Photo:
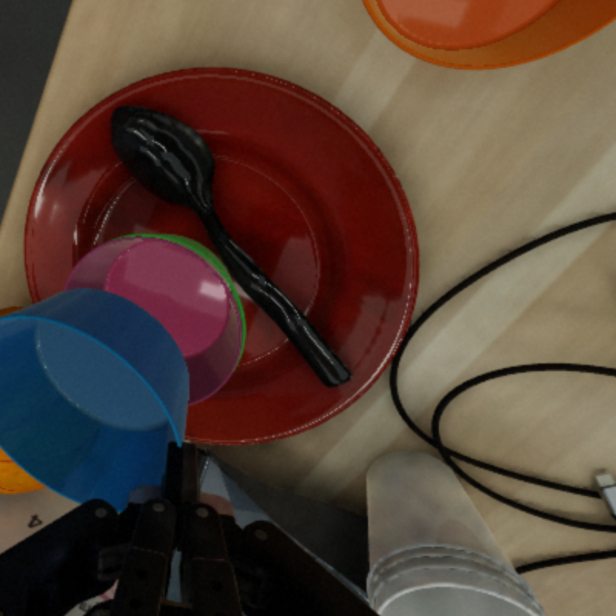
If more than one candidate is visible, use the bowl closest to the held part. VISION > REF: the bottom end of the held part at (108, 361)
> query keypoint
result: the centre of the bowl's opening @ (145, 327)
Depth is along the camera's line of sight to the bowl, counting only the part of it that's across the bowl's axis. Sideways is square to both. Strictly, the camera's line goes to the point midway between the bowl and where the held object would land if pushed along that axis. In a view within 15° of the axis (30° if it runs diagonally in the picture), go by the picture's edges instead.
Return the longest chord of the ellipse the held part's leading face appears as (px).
171 px
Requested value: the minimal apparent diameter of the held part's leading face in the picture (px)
117 px
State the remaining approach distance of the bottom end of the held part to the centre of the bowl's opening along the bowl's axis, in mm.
42.0 mm
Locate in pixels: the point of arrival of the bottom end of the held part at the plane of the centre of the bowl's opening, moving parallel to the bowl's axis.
(132, 330)
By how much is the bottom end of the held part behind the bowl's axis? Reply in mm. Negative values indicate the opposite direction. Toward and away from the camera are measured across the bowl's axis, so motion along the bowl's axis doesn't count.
7.0
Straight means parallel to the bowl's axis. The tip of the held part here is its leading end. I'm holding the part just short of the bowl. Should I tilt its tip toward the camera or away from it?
Away from the camera.
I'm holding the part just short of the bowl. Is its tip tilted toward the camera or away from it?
Toward the camera.
